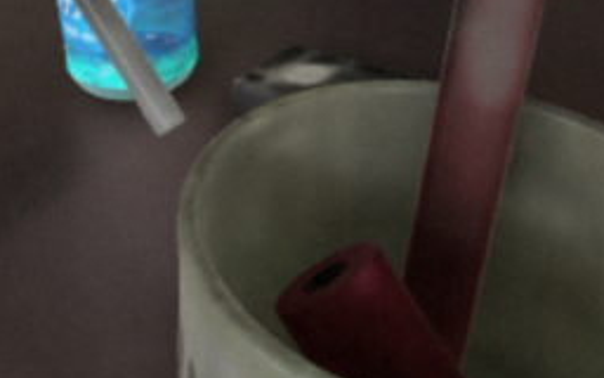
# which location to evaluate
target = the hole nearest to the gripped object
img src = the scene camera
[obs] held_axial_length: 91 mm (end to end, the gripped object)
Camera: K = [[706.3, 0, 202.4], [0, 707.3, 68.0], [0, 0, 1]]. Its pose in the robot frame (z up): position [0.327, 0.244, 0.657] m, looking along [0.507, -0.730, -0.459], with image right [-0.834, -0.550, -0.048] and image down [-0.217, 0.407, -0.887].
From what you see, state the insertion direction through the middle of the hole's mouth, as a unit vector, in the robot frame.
[-0.66, 0.08, -0.75]
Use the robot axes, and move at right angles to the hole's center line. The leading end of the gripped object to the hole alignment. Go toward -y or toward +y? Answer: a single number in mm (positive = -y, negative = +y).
7
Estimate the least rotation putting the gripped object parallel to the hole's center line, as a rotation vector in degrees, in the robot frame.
[0, 0, 0]
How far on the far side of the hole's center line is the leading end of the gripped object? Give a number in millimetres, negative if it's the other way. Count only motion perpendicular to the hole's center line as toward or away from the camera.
0
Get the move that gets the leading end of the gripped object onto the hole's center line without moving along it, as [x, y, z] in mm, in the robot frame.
[-5.2, -7.1, 3.8]
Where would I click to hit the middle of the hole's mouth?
[325, 276]
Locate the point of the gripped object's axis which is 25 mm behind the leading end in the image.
[105, 21]
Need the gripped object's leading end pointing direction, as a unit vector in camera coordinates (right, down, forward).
[0.53, 0.84, -0.06]
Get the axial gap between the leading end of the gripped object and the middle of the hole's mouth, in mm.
40 mm
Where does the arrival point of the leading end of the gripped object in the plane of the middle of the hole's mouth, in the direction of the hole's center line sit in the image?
[284, 304]
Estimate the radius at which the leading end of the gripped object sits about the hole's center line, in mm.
10 mm
